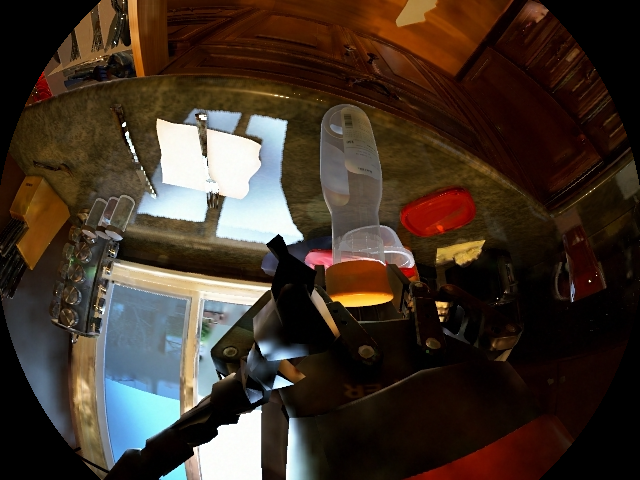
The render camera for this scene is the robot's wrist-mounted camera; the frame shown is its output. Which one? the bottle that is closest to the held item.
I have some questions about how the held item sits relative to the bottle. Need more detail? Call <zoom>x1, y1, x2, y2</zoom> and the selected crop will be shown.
<zoom>320, 220, 440, 340</zoom>
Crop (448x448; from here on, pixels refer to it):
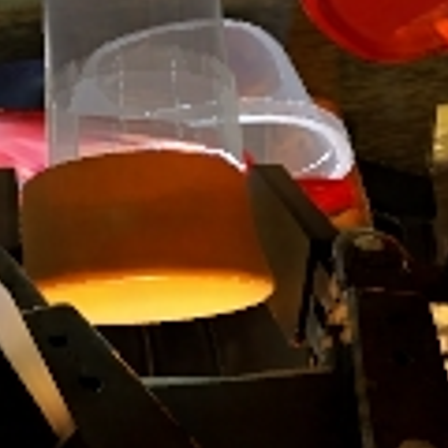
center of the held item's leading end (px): [133, 188]
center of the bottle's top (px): [146, 178]
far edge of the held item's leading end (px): [135, 218]
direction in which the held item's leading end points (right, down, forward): [0.00, -0.90, 0.43]
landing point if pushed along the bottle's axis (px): [132, 174]
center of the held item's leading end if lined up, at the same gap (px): [146, 192]
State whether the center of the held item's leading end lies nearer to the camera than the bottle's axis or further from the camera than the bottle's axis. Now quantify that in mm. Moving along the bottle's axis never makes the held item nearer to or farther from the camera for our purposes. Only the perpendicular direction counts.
Unclear from this view: somewhere between 5.0 mm nearer and 6.0 mm further. A closer look or another angle would help.
